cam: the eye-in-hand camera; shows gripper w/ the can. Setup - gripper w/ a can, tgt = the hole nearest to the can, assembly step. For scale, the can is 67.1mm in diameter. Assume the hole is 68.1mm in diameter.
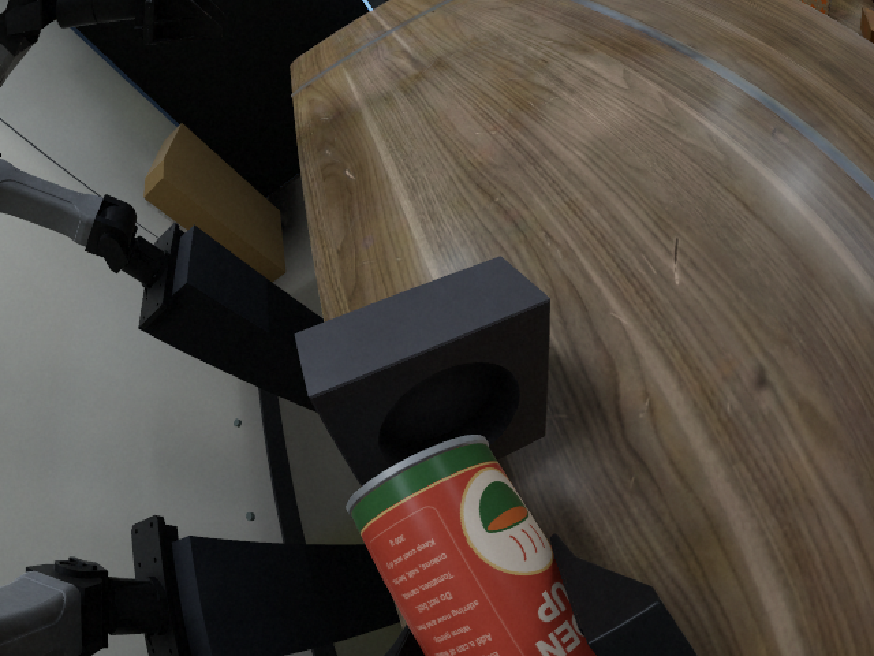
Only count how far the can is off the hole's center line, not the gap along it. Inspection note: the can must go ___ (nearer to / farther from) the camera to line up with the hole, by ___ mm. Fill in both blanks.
Nearer to, 6 mm

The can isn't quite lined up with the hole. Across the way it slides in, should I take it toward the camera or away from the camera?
toward

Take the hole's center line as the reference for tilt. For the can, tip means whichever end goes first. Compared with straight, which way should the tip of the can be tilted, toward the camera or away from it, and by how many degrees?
Away from the camera, 18°

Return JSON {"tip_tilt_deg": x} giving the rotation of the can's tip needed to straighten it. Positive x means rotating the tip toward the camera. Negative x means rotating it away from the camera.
{"tip_tilt_deg": -18}

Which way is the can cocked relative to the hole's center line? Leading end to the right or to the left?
left

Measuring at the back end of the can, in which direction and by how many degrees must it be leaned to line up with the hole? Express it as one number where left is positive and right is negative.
+2°
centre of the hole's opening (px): [452, 423]
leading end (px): [417, 477]
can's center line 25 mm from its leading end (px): [445, 527]
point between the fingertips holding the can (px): [493, 583]
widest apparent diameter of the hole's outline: 154 px
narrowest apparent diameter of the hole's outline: 91 px
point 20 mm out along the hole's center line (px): [472, 457]
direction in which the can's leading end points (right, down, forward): [-0.47, -0.73, 0.50]
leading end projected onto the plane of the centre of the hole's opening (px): [407, 455]
